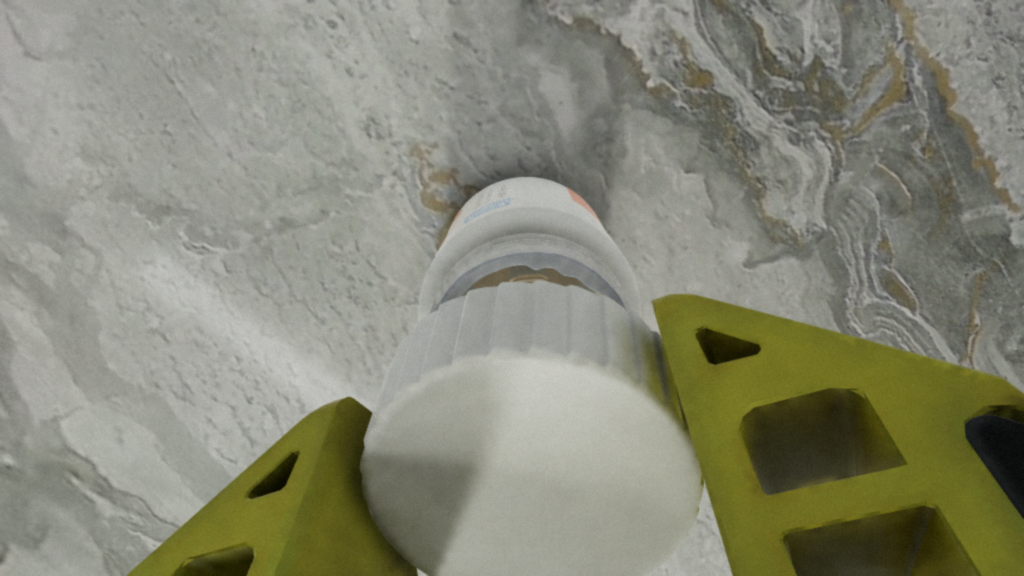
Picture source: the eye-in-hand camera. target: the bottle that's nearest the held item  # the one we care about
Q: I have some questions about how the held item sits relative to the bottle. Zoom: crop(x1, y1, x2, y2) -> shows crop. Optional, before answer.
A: crop(250, 26, 800, 576)
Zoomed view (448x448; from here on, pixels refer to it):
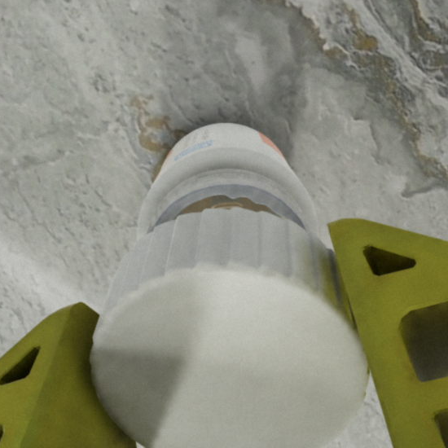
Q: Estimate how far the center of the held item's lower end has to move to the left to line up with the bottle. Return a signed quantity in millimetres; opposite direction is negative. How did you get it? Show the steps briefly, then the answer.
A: Leading end at (231, 315), bottle at (229, 269)
Gap along the axis ≈ 22.1 mm
Pushed straight on, it lands at (228, 270)
Its miss has a component of 0.6 px to the left
Scale that way ≈ 4.9 px/mm
Offset = 0.6 / 4.9 = 0.1 mm
Answer: -0.1
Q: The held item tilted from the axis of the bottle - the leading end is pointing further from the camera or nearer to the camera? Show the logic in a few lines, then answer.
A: Leading end at (231, 315)
10 mm back along its center line: (228, 357)
If it were straight, that would be at (232, 343)
The difference has a component of 14.0 px further from the camera
At about 5.94 px/mm, that's 14.0 / 5.94 = 2.4 mm
Its back end leans asin(2.4 / 10) = 14° that way, so its leading end points nearer to the camera
Answer: nearer
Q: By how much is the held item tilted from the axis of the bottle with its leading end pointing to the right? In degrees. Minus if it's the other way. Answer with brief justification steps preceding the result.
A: Leading end at (231, 315)
10 mm back along its center line: (228, 357)
If it were straight, that would be at (232, 343)
The difference has a component of 4.4 px to the left
At about 6.55 px/mm, that's 4.4 / 6.55 = 0.7 mm
Its back end leans asin(0.7 / 10) = 4° that way, so its leading end points to the right
Answer: 4
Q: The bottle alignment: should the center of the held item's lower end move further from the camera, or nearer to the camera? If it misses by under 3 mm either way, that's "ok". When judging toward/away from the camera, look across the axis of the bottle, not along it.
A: ok
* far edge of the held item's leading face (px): (237, 405)
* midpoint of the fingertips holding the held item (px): (209, 279)
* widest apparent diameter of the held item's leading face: 247 px
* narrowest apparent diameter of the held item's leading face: 197 px
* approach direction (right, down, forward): [0.01, -0.26, 0.97]
